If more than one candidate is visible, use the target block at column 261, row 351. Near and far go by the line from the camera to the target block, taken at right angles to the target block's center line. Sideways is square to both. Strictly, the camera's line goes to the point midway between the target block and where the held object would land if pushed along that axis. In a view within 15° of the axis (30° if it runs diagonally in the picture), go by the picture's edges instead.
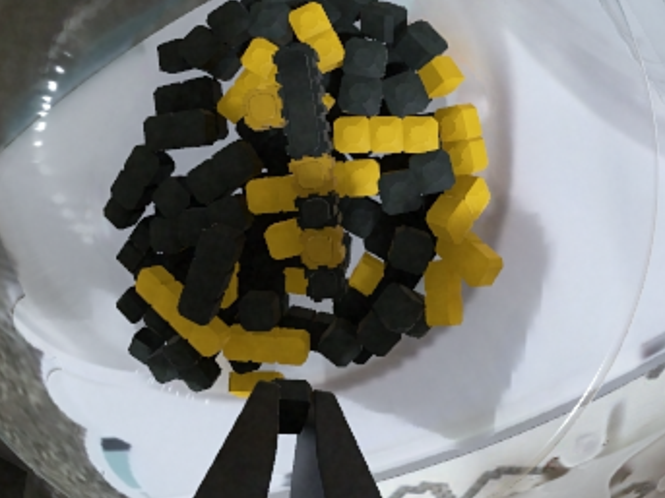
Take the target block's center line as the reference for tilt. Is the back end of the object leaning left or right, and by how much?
Right, 15°
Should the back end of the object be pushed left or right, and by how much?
Left, 15°
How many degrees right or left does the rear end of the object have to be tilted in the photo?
15° left.
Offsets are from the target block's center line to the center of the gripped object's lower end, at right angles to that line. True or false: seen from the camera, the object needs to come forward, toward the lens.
False
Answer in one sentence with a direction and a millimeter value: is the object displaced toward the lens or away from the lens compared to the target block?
It is displaced 5 mm toward the lens.
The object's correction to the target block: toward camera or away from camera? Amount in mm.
Away from camera, 5 mm.
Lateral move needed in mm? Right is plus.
-10 mm
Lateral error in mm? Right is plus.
10 mm
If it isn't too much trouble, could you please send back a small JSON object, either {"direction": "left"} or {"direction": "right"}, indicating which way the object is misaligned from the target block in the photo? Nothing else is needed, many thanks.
{"direction": "right"}
